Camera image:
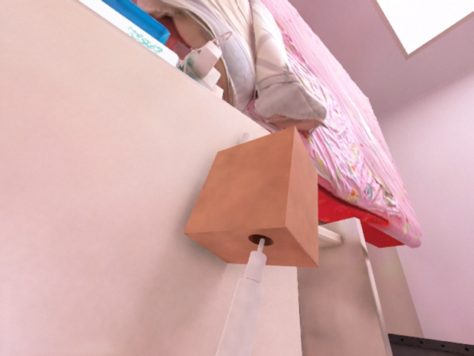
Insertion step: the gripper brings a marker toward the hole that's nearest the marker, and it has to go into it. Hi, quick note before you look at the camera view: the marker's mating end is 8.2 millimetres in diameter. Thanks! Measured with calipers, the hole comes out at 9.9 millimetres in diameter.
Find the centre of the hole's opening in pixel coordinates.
[260, 240]
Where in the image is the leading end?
[262, 238]
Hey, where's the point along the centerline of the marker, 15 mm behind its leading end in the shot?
[251, 281]
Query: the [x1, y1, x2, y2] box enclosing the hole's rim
[248, 234, 273, 245]
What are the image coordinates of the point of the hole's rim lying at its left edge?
[247, 237]
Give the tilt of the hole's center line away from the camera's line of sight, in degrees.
67
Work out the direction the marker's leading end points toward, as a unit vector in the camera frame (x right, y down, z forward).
[0.31, -0.69, 0.65]
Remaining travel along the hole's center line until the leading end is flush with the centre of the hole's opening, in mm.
1 mm
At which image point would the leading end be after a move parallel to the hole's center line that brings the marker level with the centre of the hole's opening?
[263, 235]
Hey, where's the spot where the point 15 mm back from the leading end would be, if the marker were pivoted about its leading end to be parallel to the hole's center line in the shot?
[255, 283]
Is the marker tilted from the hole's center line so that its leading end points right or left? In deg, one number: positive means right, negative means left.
5
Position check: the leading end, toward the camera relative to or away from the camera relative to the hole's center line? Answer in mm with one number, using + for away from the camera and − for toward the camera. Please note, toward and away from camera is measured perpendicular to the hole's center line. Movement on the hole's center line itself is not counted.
-5
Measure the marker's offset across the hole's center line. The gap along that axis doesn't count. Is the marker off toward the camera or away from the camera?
toward the camera
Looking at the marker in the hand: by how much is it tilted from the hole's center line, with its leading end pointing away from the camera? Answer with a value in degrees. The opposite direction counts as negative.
5
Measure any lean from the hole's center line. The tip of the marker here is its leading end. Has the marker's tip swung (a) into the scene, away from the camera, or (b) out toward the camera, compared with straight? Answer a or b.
a
